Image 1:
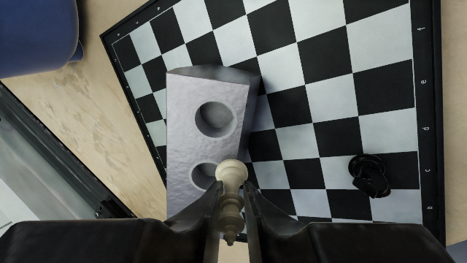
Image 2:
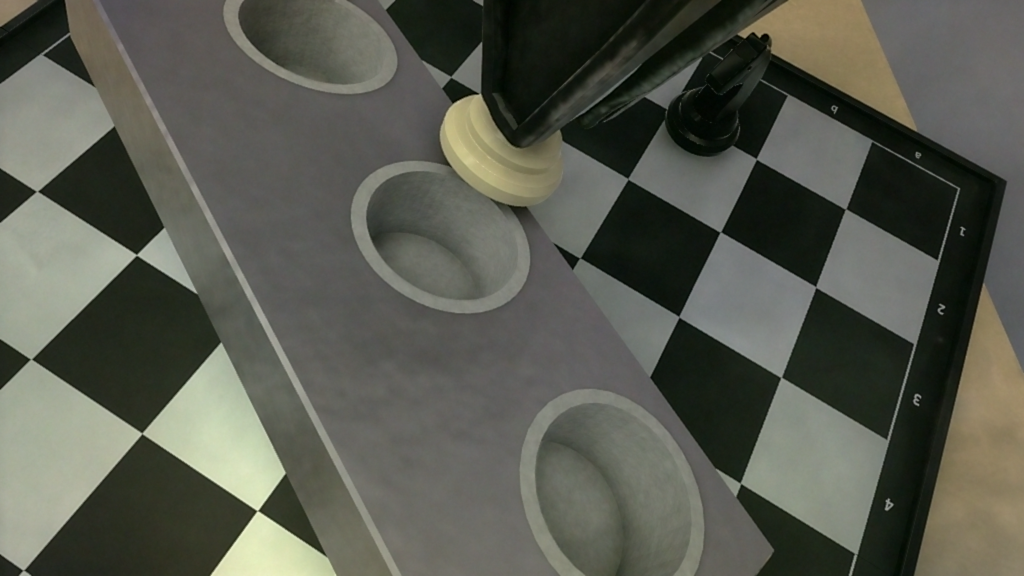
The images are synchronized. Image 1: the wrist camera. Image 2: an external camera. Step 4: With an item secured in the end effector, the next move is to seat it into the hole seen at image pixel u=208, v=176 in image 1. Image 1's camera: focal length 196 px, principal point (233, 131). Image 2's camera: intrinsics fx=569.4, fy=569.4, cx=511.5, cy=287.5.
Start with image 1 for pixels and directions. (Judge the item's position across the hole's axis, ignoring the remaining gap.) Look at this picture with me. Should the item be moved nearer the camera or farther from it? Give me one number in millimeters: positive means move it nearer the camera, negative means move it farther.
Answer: -11.5 mm
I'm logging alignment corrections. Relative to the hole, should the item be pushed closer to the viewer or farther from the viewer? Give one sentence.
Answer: It should be pushed farther from the viewer.
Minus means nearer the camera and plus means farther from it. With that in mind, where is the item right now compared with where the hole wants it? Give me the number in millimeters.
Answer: -11.5 mm
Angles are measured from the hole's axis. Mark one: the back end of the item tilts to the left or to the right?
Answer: right
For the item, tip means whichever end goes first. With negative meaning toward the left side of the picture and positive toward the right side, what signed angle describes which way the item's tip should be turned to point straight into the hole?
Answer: +2°
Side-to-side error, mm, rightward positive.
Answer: 18.5 mm
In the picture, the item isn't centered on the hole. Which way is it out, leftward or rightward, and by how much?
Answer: Rightward, 18.5 mm
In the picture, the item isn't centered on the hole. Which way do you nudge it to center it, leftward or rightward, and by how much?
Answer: Leftward, 18.5 mm
